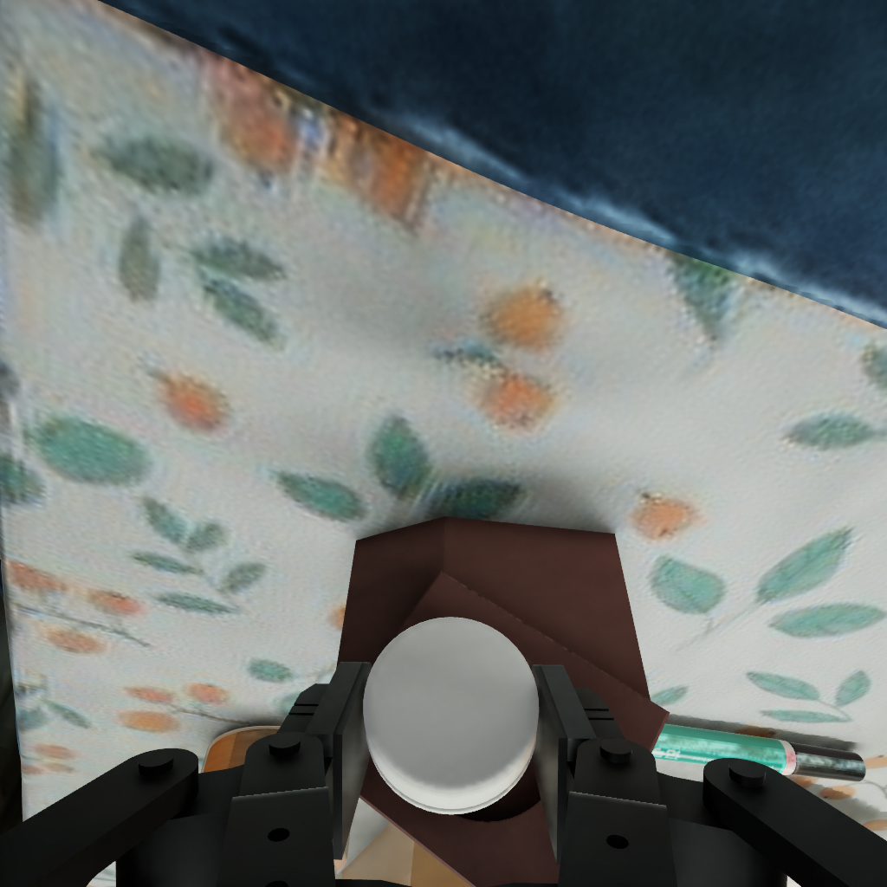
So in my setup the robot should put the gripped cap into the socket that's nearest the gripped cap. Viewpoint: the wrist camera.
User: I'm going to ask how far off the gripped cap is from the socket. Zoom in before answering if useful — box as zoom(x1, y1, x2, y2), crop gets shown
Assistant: zoom(260, 457, 690, 887)
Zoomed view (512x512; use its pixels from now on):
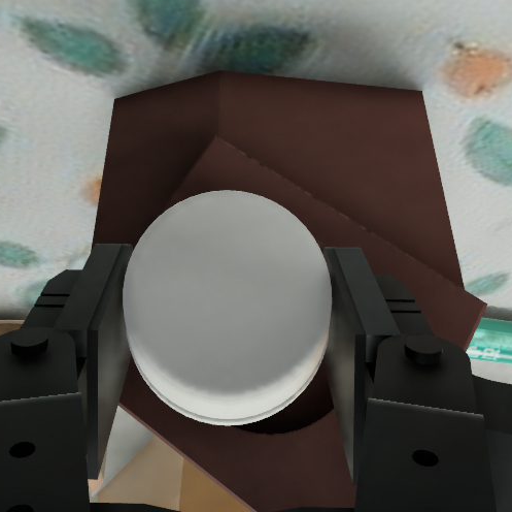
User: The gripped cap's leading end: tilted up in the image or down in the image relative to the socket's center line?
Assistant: Down
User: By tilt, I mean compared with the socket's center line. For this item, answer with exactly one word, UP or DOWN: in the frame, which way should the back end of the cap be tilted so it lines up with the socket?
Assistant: DOWN
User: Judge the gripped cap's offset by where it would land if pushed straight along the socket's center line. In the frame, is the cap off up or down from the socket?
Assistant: down
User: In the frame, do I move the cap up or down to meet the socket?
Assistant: up
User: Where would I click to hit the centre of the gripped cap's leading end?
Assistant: [227, 311]
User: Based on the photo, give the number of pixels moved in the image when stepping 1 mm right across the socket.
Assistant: 4.5
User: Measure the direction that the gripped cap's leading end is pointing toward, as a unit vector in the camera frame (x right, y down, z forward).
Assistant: [0.02, 0.64, 0.77]
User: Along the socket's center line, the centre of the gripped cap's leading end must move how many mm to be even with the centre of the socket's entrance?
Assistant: Hard to tell from nearly end-on: roughly 23 to 43 mm. A look from the side would settle it.
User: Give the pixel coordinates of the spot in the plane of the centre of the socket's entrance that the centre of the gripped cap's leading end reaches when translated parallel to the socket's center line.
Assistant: [232, 339]
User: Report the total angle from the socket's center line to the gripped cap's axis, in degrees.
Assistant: 7°
